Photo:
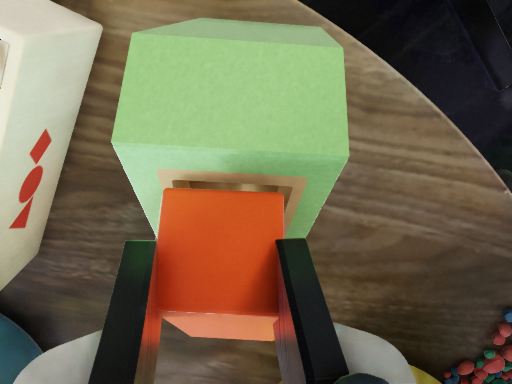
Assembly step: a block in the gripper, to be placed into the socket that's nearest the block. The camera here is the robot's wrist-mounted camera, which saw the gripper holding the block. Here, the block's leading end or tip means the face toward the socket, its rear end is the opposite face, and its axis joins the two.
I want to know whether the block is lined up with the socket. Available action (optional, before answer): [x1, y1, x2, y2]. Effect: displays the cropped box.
[40, 50, 350, 360]
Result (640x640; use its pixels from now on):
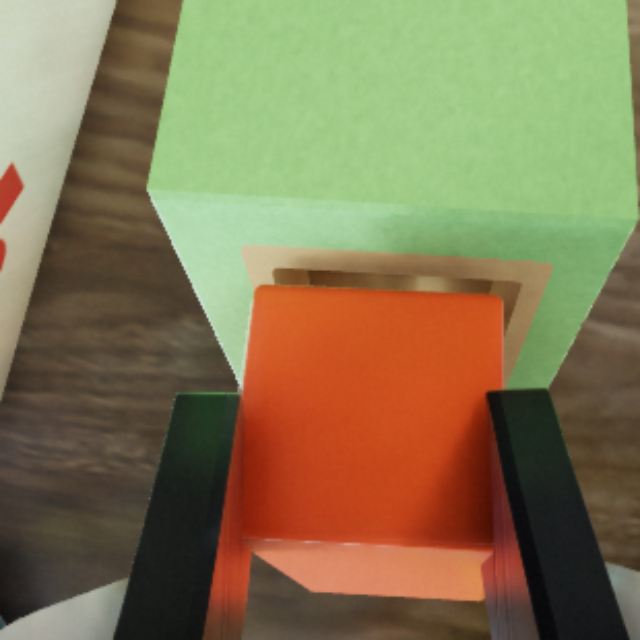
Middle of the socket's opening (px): (395, 358)
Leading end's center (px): (394, 369)
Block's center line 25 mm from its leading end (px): (380, 544)
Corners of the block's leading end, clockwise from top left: (253, 280), (504, 292), (487, 427), (322, 419)
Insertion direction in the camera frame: [0.03, -0.91, 0.40]
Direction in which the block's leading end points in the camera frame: [0.05, -0.92, 0.40]
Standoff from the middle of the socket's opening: 0.29 cm
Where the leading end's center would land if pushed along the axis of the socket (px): (395, 350)
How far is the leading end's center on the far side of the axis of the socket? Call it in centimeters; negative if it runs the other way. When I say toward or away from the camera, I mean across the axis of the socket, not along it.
-0.36
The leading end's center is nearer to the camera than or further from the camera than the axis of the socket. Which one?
Nearer
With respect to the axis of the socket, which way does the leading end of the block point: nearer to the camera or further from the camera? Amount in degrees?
Nearer, 0.4°
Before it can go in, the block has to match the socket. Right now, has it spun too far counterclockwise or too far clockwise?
counterclockwise
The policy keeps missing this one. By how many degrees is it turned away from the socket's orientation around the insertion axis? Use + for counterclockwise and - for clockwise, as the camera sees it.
4.0°
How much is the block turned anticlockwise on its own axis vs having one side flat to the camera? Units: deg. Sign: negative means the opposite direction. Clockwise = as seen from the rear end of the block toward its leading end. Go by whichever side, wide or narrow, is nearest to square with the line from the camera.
5.0
